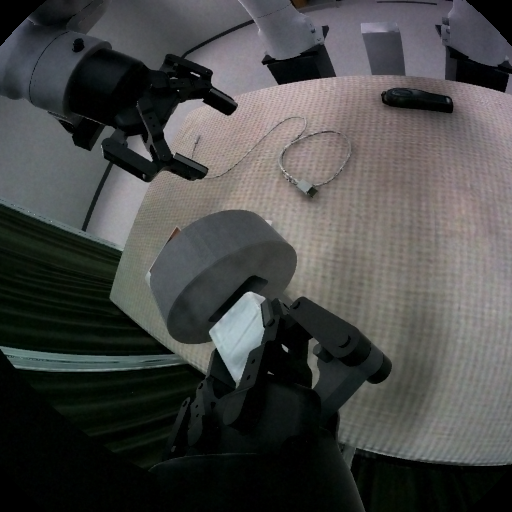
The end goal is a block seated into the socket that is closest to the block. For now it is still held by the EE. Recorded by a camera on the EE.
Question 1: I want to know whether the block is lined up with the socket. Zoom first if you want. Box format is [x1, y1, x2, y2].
[170, 240, 300, 370]
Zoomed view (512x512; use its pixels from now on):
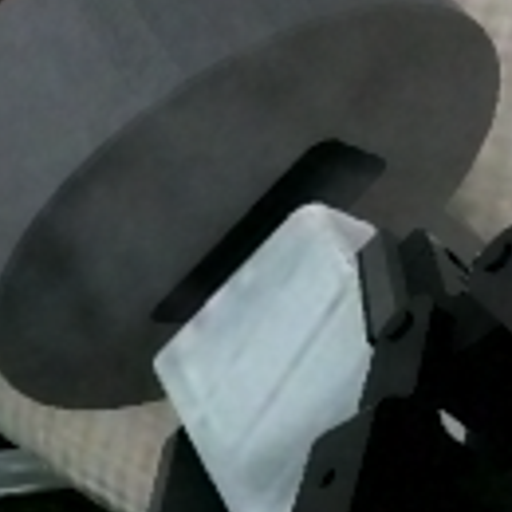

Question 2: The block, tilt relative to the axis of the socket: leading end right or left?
Right

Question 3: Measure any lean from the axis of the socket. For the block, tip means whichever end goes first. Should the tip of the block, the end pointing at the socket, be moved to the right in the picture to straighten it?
No

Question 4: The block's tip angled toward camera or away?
away

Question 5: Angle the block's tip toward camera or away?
toward

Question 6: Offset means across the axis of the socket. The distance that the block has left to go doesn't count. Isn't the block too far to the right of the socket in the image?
No

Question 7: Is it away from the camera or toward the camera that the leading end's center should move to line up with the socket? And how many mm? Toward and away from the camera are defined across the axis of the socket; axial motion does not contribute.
0 mm

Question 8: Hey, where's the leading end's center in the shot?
[261, 296]

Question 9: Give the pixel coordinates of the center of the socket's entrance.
[270, 241]

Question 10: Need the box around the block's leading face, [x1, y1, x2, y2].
[142, 194, 379, 378]

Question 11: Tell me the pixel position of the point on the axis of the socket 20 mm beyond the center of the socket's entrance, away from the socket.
[321, 312]

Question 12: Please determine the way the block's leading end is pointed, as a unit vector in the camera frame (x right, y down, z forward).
[-0.50, -0.58, 0.65]

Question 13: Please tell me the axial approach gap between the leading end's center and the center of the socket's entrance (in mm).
9

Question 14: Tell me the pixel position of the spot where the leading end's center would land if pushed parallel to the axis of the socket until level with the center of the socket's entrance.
[239, 263]

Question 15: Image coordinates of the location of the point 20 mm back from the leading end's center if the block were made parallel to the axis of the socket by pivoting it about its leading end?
[313, 370]
